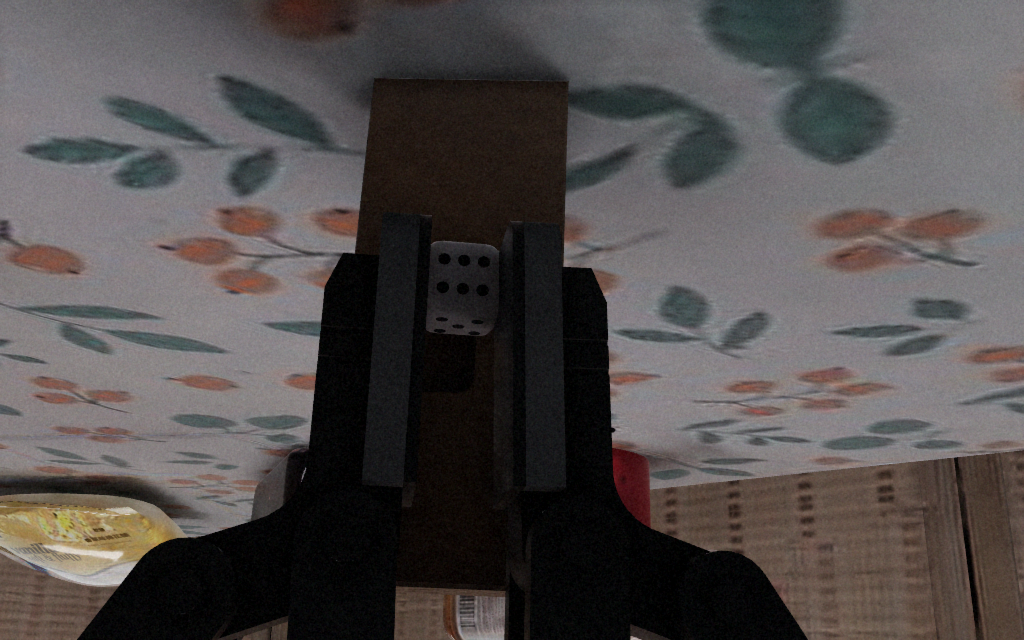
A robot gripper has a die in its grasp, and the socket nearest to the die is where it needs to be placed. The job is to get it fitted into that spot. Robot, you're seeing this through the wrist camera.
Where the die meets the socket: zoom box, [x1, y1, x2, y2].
[370, 220, 660, 510]
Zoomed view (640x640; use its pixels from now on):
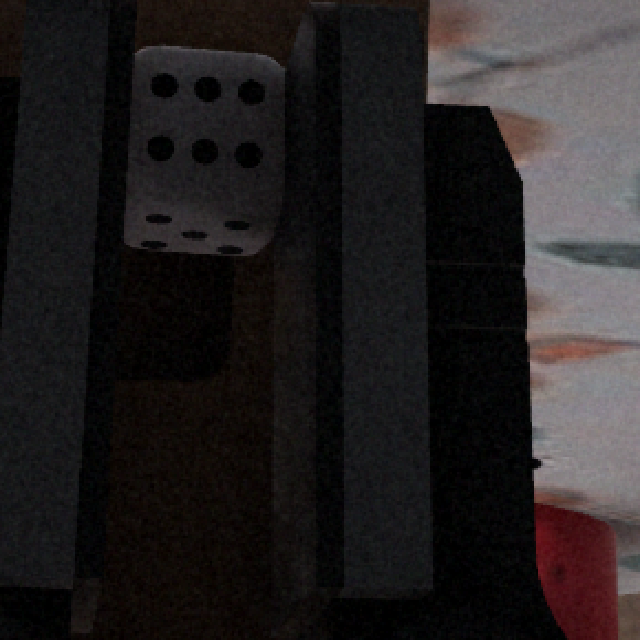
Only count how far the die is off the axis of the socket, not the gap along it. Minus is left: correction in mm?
-6 mm
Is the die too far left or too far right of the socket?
right
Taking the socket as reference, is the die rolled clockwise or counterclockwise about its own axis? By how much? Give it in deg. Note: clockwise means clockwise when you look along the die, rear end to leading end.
0.8° counterclockwise
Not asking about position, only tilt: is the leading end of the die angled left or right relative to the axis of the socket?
Left
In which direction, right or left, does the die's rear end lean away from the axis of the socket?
Right
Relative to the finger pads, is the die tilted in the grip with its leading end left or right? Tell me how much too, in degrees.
0.0°
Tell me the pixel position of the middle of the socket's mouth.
(147, 297)
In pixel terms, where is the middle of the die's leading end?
(192, 183)
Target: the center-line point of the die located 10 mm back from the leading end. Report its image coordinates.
(203, 132)
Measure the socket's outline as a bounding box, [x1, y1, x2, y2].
[55, 214, 237, 382]
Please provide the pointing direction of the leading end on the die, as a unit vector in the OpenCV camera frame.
[-0.13, 0.33, 0.93]
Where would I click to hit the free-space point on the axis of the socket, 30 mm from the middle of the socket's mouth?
(100, 167)
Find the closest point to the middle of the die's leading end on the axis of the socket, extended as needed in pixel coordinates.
(109, 190)
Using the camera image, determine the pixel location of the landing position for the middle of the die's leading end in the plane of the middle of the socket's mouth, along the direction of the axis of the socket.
(219, 290)
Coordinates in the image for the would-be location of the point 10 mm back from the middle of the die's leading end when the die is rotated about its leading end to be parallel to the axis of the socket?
(179, 130)
